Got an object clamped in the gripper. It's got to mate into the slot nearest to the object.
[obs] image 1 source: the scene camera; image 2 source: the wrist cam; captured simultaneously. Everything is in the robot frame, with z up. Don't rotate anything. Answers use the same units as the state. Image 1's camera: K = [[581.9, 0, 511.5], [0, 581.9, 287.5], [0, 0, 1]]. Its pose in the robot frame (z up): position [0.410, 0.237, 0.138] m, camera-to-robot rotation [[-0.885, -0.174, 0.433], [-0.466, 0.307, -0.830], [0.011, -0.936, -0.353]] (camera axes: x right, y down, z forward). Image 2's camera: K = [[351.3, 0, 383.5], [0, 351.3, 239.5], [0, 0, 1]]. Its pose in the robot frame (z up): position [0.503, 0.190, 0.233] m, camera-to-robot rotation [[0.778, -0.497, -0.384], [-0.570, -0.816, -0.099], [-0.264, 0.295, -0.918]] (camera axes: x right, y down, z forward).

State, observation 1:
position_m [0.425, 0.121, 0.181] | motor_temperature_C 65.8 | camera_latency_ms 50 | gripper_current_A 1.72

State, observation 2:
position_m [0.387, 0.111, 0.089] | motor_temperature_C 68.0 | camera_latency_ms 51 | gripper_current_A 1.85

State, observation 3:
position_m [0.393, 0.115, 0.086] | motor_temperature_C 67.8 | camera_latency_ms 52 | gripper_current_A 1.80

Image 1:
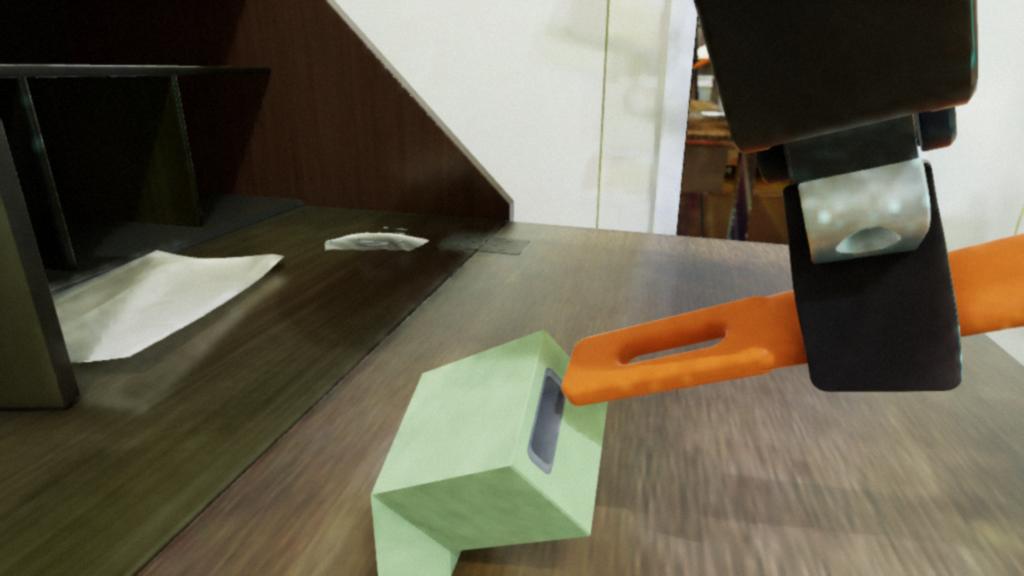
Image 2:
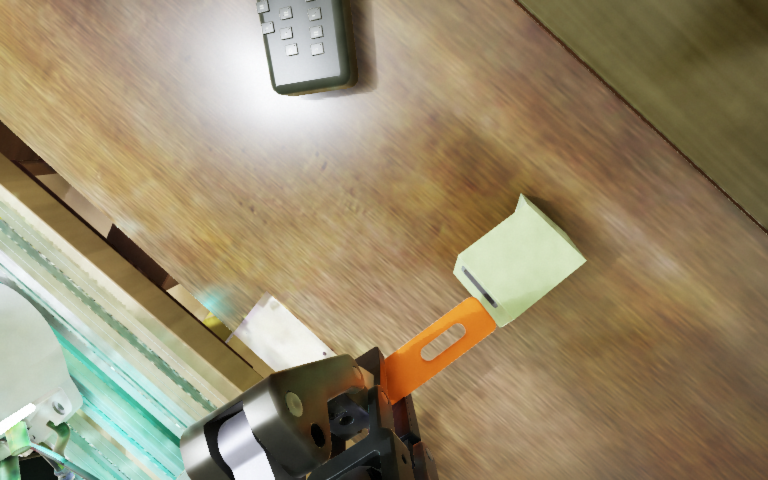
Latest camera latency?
52 ms
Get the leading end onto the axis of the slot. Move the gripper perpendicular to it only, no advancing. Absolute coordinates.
[0.390, 0.124, 0.081]
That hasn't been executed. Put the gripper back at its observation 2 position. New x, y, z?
[0.387, 0.111, 0.089]
